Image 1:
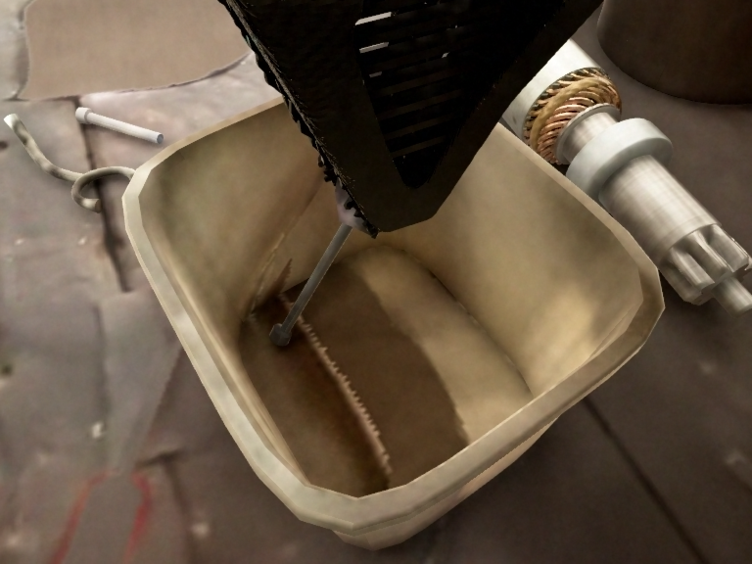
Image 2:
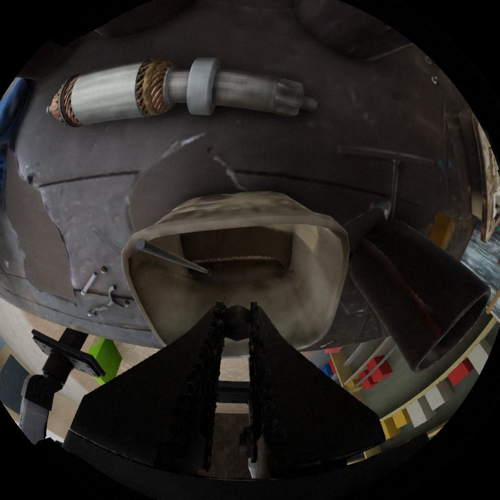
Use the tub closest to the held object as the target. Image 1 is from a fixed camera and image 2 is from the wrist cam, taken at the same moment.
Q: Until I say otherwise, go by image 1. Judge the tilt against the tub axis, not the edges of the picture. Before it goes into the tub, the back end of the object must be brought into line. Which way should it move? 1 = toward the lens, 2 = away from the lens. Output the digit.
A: 1

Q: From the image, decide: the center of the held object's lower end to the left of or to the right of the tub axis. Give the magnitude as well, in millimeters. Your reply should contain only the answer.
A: right, 0.5 mm

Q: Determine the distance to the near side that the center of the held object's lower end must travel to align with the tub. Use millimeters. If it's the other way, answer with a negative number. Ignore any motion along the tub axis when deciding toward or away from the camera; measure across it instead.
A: 1.2

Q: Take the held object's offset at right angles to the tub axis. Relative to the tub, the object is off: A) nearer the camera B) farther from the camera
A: B
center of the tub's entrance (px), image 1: [372, 229]
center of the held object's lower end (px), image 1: [373, 207]
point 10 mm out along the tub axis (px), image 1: [370, 202]
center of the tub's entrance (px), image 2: [239, 309]
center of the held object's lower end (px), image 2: [237, 317]
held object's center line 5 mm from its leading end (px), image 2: [237, 324]
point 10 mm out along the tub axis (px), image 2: [239, 323]
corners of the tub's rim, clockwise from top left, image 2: [116, 240], [349, 220], [320, 344], [171, 355]
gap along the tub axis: 6.6 mm
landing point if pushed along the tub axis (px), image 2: [237, 308]
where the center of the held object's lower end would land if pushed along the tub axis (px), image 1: [374, 225]

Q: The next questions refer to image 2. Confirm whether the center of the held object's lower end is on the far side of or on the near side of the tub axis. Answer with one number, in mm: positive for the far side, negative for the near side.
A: -1.0
